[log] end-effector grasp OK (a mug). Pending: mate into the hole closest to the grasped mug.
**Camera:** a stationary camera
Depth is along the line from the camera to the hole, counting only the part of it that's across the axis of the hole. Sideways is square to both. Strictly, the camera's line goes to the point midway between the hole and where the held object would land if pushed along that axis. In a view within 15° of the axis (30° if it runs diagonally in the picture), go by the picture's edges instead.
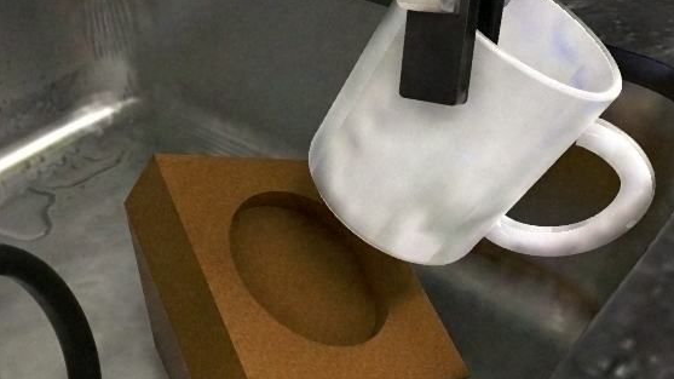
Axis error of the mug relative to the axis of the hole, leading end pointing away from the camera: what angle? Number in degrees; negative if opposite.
-0.9
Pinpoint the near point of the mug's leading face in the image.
[353, 236]
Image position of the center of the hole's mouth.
[313, 264]
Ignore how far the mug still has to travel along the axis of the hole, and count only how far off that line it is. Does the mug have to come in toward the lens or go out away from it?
in
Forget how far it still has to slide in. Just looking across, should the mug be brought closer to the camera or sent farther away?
closer
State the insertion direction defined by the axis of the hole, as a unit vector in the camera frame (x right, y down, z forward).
[-0.51, 0.57, 0.64]
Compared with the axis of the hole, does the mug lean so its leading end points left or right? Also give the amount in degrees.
Right, 5.2 degrees
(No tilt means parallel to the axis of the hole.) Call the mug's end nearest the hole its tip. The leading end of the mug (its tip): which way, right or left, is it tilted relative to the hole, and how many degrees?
Right, 5.2°
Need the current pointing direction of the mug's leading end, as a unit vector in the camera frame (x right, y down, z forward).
[-0.45, 0.64, 0.62]
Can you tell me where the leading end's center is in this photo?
[389, 196]
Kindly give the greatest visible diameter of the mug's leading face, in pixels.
183 px
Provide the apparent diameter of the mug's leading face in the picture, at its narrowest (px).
97 px
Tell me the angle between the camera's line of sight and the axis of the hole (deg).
50.0 degrees
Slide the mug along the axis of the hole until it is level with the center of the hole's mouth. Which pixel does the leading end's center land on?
[339, 250]
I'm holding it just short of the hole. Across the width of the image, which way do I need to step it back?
To the left.
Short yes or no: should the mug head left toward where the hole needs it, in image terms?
Yes
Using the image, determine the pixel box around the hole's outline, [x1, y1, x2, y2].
[229, 191, 389, 346]
